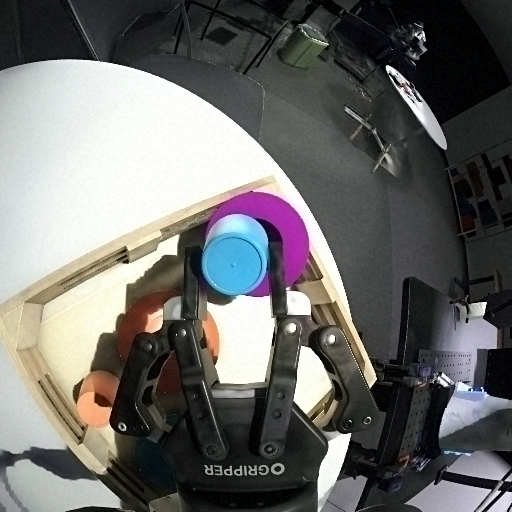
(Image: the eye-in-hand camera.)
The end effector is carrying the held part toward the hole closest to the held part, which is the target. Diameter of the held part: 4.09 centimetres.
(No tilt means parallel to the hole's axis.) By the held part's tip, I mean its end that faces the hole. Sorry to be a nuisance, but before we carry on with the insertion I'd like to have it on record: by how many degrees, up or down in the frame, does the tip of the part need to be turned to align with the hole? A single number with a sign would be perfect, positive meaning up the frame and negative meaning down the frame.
-3°
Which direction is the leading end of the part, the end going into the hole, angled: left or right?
left
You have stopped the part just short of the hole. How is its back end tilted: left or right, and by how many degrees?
Right, 9°
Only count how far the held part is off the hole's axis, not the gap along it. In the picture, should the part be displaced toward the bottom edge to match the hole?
Yes
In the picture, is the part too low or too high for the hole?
It's too high in the picture.
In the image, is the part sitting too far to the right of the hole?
No
